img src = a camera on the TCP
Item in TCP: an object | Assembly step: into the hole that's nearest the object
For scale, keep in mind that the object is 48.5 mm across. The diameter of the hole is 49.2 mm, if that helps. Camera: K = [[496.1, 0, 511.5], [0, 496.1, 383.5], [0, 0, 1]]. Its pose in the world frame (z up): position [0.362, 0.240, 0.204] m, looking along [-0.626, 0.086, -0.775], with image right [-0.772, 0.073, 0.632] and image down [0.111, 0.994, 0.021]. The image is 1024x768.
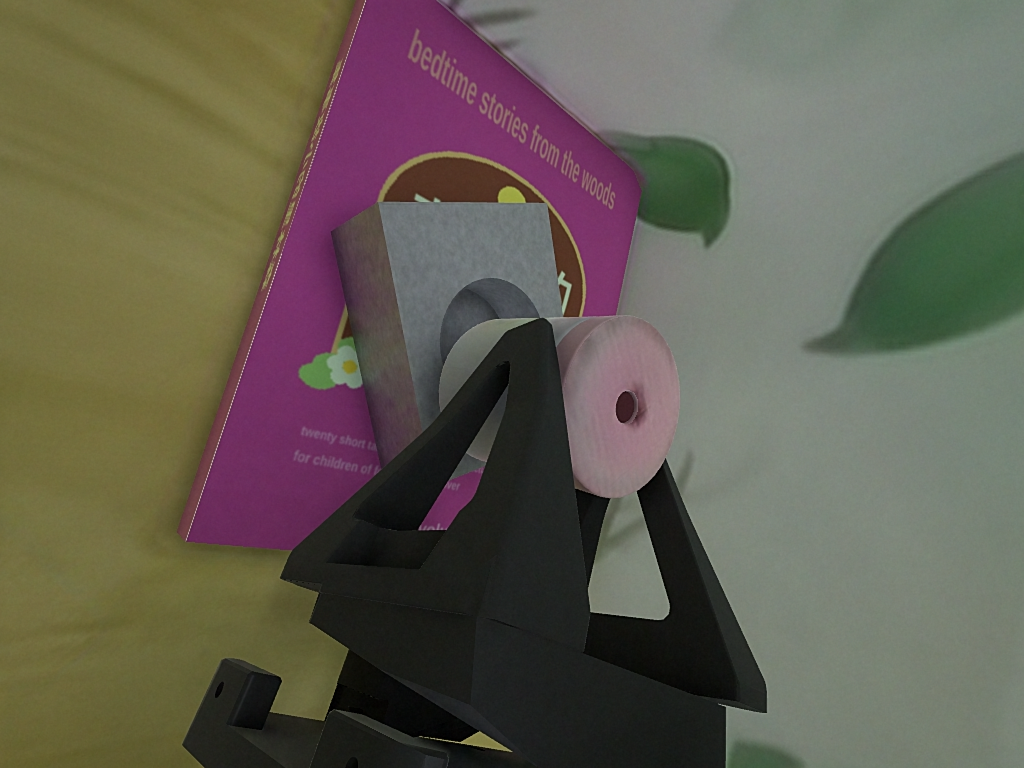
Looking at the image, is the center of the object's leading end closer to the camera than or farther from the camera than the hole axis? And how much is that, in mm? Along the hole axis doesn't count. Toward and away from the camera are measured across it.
9.2 mm closer

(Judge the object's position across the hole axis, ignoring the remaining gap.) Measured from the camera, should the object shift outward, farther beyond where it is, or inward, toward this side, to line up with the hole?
Outward

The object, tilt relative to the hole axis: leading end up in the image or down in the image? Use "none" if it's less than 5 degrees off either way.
none

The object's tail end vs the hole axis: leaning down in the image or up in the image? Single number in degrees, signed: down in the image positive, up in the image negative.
3

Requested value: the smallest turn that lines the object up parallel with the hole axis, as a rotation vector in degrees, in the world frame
[3, -2, 0]

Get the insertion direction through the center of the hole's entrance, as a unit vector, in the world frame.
[0.00, 0.00, -1.00]

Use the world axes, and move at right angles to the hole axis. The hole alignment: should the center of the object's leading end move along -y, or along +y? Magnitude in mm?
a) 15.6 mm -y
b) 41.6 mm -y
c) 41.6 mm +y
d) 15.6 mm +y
a

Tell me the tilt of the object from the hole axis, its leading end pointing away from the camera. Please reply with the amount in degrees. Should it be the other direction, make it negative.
1
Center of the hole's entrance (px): [497, 344]
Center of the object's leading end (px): [499, 390]
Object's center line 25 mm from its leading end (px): [547, 397]
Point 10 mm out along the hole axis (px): [514, 343]
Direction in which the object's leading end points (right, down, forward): [-0.61, -0.07, 0.79]
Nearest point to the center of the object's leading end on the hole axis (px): [519, 343]
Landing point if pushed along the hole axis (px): [477, 389]
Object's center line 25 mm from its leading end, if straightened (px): [549, 393]
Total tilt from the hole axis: 3 degrees
